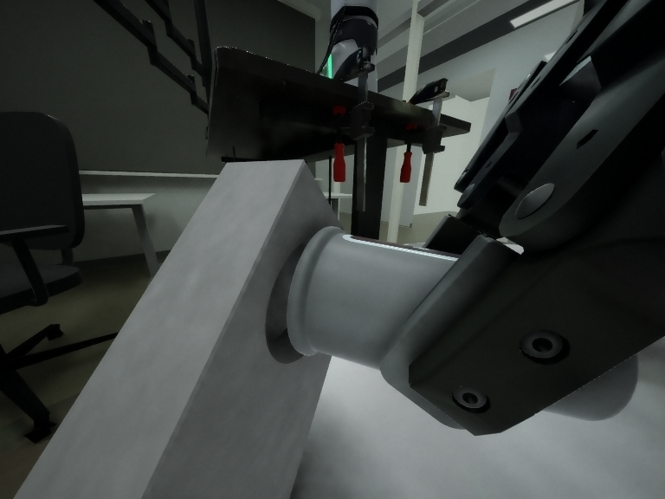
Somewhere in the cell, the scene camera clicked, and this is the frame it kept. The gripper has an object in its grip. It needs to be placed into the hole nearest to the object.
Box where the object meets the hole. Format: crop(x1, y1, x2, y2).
crop(160, 90, 480, 410)
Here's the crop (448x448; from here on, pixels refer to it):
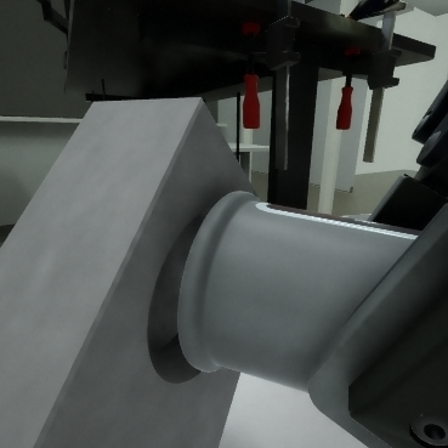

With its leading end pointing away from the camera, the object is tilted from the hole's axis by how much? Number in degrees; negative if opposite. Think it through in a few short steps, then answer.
Leading end at (225, 275)
20 mm back along its center line: (301, 295)
If it were straight, that would be at (300, 296)
The difference has a component of 1.0 px further from the camera
At about 0.91 px/mm, that's 1.0 / 0.91 = 1.1 mm
Its rear end leans asin(1.1 / 20) = 3° that way, so its leading end points nearer to the camera
Final answer: -3

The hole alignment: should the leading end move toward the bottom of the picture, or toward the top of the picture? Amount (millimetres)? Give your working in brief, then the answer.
Leading end at (225, 275), hole at (211, 291)
Gap along the axis ≈ 3.3 mm
Pushed straight in, it lands at (215, 272)
Its miss has a component of 18.6 px toward the top of the picture
Scale that way ≈ 3.85 px/mm
Offset = 18.6 / 3.85 = 4.8 mm
Final answer: 4.8 mm down

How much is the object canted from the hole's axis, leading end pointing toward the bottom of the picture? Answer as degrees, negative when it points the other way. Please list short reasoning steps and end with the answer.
Leading end at (225, 275)
20 mm back along its center line: (301, 295)
If it were straight, that would be at (300, 296)
The difference has a component of 1.1 px toward the top of the picture
At about 4.36 px/mm, that's 1.1 / 4.36 = 0.3 mm
Its rear end leans asin(0.3 / 20) = 1° that way, so its leading end points toward the bottom of the picture
Final answer: 1
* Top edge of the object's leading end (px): (247, 197)
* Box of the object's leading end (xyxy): [173, 190, 257, 366]
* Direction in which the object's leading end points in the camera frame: [-0.91, -0.16, 0.38]
